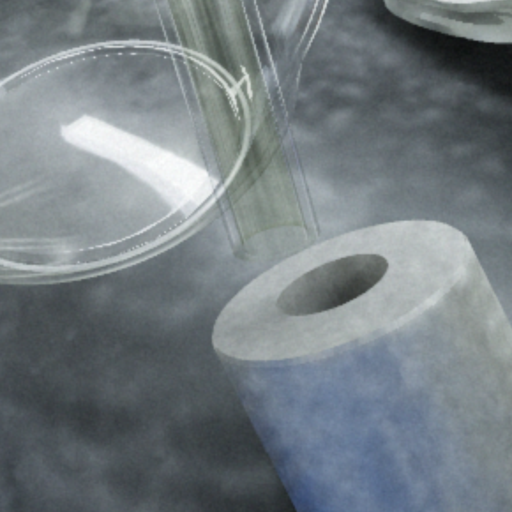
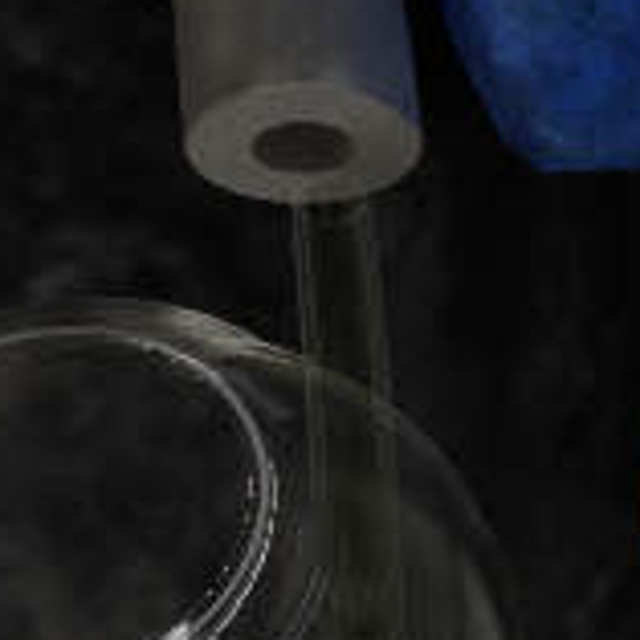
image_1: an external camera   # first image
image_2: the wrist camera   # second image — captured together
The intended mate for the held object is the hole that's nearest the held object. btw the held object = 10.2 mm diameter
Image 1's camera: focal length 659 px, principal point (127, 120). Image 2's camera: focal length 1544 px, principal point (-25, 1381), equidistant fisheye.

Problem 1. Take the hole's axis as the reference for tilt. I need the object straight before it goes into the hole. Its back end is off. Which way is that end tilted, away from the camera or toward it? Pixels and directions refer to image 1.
Toward the camera.
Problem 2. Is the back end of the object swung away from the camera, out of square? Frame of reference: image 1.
No
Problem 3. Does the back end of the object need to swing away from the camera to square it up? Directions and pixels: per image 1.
Yes
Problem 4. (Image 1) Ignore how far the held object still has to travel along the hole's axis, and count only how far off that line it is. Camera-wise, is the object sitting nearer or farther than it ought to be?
nearer
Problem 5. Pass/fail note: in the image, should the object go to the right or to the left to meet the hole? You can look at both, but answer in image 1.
To the right
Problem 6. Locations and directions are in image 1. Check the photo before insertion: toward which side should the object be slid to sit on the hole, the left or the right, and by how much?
The right, 3.4 mm
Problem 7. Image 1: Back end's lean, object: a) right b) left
a
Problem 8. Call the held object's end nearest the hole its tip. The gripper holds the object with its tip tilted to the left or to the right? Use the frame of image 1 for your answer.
The tip is tilted to the left.
